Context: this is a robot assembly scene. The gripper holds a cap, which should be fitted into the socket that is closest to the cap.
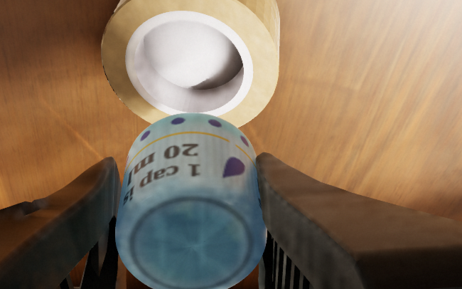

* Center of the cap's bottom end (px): (192, 168)
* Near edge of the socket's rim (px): (199, 22)

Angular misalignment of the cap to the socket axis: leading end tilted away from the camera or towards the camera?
Away

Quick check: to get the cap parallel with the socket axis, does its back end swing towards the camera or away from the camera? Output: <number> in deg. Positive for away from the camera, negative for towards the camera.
15
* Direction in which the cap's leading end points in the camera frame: [-0.05, -0.48, 0.88]

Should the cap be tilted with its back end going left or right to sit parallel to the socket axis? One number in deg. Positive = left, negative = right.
5

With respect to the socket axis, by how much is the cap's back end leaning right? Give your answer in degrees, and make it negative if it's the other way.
5
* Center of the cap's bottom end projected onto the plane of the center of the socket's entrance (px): (210, 81)

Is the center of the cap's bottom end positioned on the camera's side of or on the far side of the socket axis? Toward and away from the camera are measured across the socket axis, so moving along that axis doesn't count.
Far side

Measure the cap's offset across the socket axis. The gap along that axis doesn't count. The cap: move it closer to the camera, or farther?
Closer
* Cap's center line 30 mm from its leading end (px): (191, 246)

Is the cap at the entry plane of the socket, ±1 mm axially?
No
